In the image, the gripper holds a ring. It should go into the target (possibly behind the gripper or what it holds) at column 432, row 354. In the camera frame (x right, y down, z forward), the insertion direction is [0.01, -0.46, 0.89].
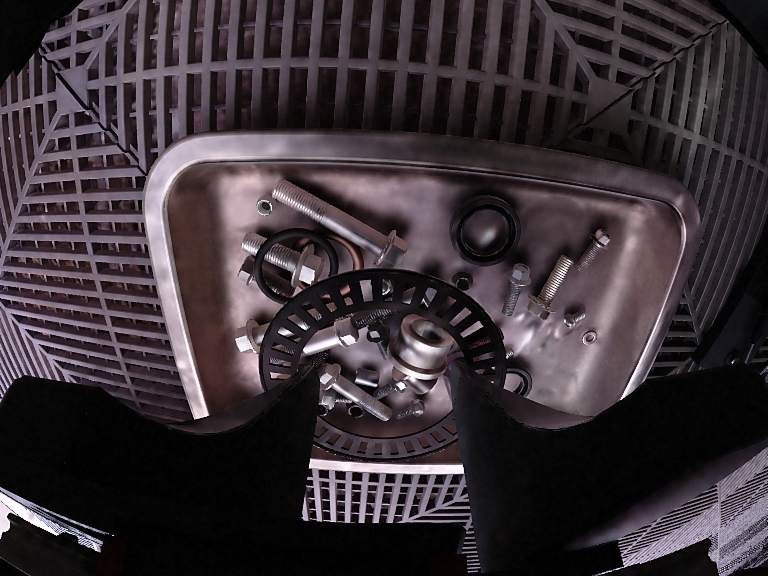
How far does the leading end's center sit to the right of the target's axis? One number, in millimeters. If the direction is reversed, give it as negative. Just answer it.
-21.5
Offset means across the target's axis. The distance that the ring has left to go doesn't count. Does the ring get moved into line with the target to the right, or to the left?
right
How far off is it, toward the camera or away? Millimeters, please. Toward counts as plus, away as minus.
+12.4 mm
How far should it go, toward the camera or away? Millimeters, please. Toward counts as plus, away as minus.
-12.4 mm
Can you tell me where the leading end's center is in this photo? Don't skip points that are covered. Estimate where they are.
x=382, y=381
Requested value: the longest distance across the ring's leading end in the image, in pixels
244 px
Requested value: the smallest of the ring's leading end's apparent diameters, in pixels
190 px
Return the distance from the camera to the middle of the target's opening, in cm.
18.0 cm
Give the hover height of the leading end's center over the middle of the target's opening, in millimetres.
30.4 mm
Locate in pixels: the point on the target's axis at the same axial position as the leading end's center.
x=439, y=400
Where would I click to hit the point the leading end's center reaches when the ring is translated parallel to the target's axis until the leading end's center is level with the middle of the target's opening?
x=383, y=336
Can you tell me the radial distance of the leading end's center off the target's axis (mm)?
24.8 mm
